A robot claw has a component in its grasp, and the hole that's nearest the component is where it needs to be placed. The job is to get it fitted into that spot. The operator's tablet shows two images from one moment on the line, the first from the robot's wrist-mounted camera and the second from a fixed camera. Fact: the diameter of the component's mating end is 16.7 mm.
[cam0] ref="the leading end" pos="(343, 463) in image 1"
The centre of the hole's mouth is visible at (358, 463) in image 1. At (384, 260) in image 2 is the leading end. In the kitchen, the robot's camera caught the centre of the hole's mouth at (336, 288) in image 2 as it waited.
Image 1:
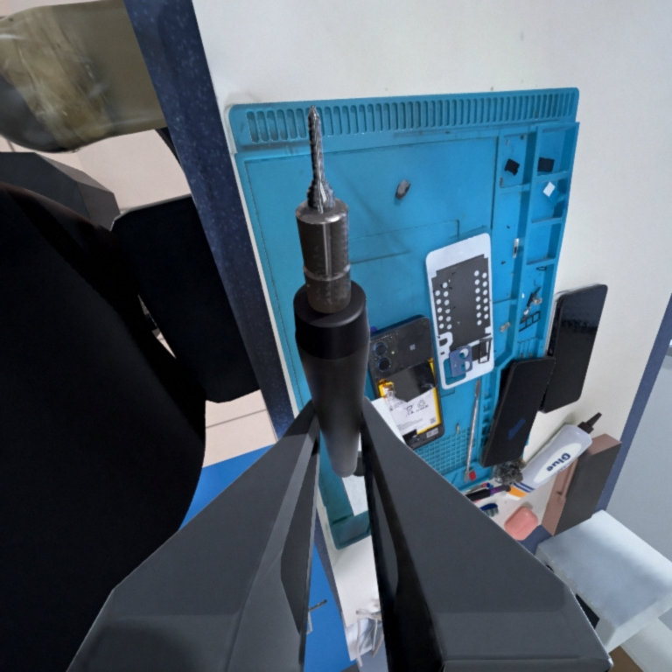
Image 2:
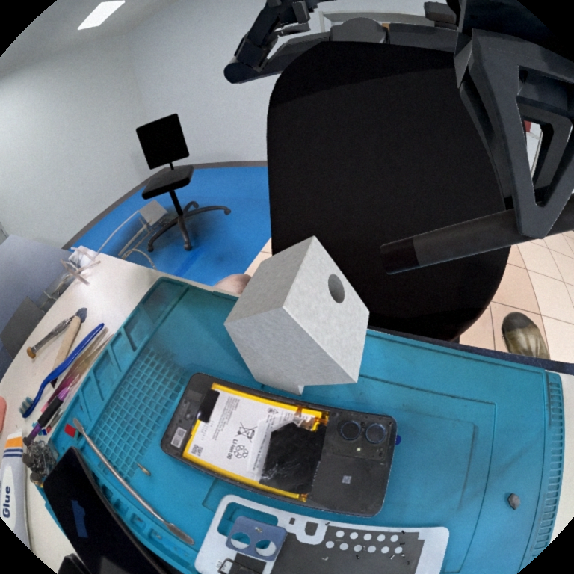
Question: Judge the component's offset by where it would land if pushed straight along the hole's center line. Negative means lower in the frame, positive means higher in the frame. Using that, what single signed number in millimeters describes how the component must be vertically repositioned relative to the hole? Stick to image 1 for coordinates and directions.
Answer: +4 mm
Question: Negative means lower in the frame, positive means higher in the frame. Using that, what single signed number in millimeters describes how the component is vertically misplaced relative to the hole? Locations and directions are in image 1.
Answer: -4 mm
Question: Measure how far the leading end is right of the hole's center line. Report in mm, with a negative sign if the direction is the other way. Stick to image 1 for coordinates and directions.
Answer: -11
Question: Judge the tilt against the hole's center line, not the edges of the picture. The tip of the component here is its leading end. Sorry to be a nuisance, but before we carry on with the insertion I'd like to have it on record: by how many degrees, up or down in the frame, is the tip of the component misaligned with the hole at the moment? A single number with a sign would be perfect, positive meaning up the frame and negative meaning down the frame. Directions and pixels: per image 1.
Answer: -4°
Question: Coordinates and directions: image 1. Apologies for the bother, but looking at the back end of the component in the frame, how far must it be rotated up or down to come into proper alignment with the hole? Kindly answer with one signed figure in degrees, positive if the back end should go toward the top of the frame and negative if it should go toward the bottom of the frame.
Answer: -4°
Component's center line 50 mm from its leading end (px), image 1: (341, 440)
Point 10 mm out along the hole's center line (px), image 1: (359, 461)
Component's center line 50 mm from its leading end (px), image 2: (471, 237)
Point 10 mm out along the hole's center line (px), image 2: (351, 283)
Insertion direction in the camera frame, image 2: [-0.73, 0.26, 0.63]
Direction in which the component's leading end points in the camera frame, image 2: [-0.76, 0.19, 0.62]
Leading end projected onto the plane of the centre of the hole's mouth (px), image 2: (339, 275)
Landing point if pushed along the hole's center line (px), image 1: (344, 469)
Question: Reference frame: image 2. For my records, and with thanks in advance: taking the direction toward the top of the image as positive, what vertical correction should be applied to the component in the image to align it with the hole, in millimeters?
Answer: -7 mm
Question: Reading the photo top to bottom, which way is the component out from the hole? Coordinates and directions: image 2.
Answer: Toward the top
